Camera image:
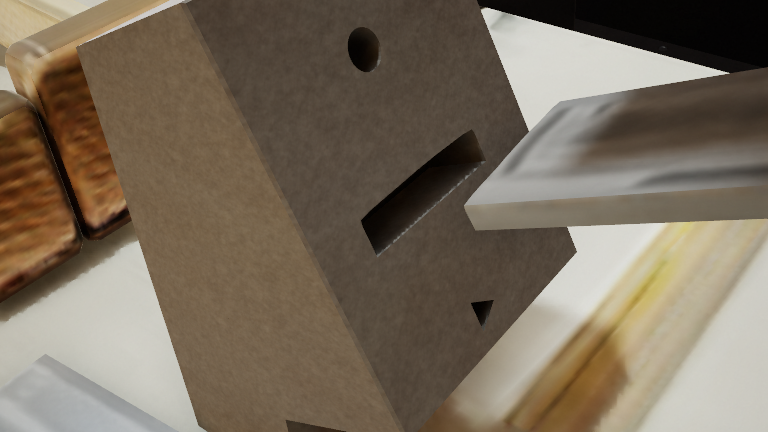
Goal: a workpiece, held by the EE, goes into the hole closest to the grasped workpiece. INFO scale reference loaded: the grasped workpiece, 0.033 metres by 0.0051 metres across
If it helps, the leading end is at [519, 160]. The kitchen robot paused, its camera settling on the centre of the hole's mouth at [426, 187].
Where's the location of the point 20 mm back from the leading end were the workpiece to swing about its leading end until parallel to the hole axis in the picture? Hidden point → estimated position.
[623, 148]

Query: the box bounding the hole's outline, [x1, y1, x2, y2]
[358, 125, 486, 257]

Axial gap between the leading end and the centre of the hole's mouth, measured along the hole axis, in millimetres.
24.1 mm

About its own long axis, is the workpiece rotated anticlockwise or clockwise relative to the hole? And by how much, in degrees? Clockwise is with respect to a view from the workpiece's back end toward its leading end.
5 degrees anticlockwise

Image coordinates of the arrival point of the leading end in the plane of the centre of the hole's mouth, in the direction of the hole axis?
[418, 172]

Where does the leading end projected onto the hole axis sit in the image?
[527, 177]

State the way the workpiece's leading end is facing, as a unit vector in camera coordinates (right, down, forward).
[-0.68, 0.04, 0.73]

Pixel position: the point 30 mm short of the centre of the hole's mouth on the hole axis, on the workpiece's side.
[556, 175]

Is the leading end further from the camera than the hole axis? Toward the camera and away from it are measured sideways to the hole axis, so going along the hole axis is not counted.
no

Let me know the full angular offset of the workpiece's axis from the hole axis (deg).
0
